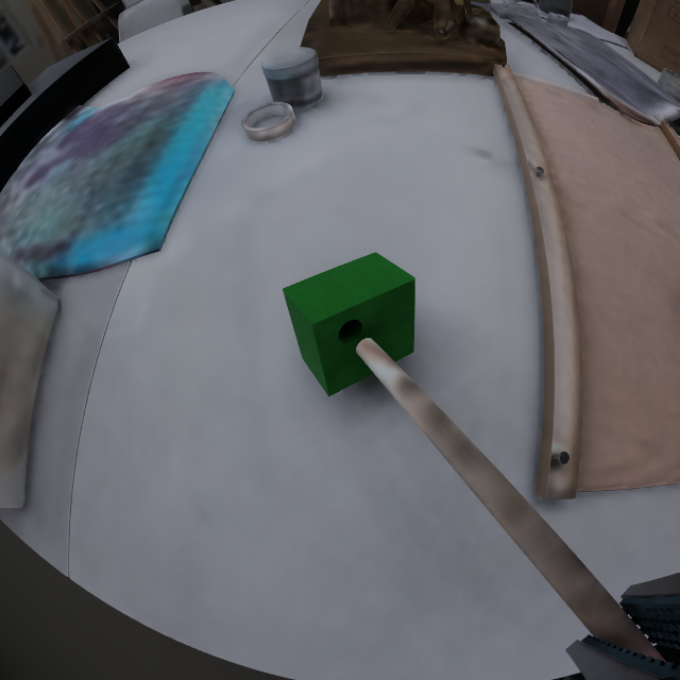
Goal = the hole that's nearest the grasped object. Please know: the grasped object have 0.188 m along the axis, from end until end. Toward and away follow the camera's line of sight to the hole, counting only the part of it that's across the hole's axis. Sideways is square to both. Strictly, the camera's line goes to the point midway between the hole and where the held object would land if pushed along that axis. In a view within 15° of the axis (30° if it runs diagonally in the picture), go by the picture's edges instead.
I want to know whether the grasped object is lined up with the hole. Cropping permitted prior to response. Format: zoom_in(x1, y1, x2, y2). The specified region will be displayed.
zoom_in(310, 290, 420, 400)
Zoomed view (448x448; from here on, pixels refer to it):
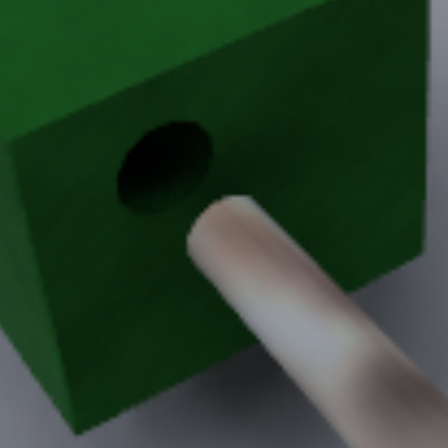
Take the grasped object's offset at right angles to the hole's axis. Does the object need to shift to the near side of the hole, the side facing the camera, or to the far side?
near
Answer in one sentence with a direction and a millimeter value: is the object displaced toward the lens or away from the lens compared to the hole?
It is displaced 6.3 mm away from the lens.
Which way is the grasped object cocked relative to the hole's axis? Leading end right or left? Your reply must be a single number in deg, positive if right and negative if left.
1
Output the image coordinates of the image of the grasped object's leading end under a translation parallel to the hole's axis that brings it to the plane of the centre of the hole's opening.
(194, 199)
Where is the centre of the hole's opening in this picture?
(165, 168)
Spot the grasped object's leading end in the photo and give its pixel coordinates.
(223, 230)
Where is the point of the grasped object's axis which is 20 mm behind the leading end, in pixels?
(339, 357)
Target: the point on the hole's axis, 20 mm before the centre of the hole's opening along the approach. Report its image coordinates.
(277, 286)
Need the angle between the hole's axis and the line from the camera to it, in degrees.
47 degrees
